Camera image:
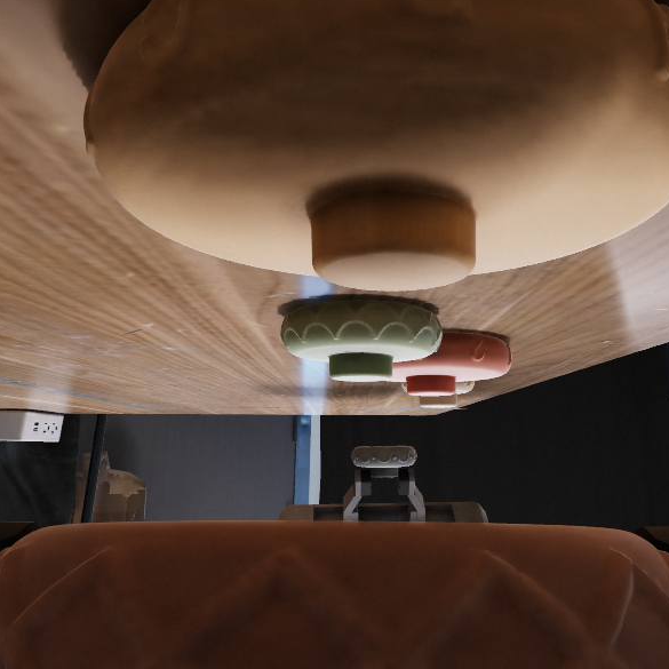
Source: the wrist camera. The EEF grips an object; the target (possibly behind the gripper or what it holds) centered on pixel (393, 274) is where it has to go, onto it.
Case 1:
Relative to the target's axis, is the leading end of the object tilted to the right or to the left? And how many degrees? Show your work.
Leading end at (339, 530)
10 mm back along its center line: (337, 626)
If it were straight, that would be at (338, 624)
The difference has a component of 0.1 px to the left
At about 8.59 px/mm, that's 0.1 / 8.59 = 0.0 mm
Its back end leans asin(0.0 / 10) = 0° that way
=> 0°

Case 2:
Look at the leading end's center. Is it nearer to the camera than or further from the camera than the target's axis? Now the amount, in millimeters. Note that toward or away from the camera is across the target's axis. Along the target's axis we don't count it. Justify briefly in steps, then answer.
Leading end at (339, 530), target at (393, 274)
Gap along the axis ≈ 35.4 mm
Pushed straight on, it lands at (343, 253)
Its miss has a component of 20.7 px nearer to the camera
Scale that way ≈ 1.83 px/mm
Offset = 20.7 / 1.83 = 11.3 mm
=> Nearer, 11.3 mm

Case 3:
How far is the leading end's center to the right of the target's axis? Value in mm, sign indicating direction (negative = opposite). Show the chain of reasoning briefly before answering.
Leading end at (339, 530), target at (393, 274)
Gap along the axis ≈ 35.4 mm
Pushed straight on, it lands at (343, 253)
Its miss has a component of 49.4 px to the left
Scale that way ≈ 6.68 px/mm
Offset = 49.4 / 6.68 = 7.4 mm
=> -7.4

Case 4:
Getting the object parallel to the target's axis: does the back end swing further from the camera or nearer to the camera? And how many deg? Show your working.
If it were straight, the object would be seen about 97° from end-on
It's seen about 89° from end-on
Its back end leans 97 - 89 = 8° nearer to the camera, so its leading end points further from the camera
=> Further, 8°
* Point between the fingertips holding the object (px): (339, 570)
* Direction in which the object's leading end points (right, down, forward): [0.01, -0.89, 0.45]
